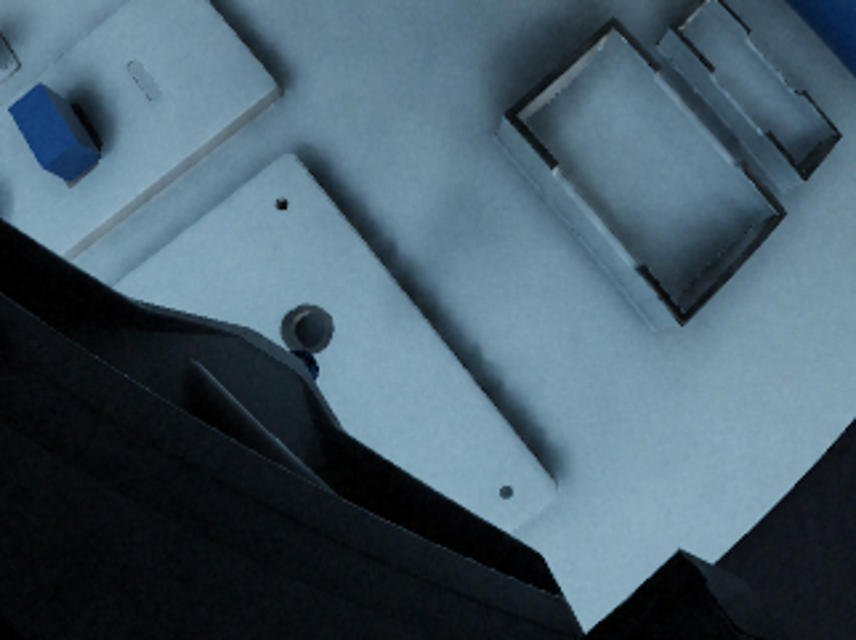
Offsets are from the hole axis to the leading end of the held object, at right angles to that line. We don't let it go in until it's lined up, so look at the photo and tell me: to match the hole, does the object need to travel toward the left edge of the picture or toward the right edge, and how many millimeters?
Toward the left edge, 3.5 mm

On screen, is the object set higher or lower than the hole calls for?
lower
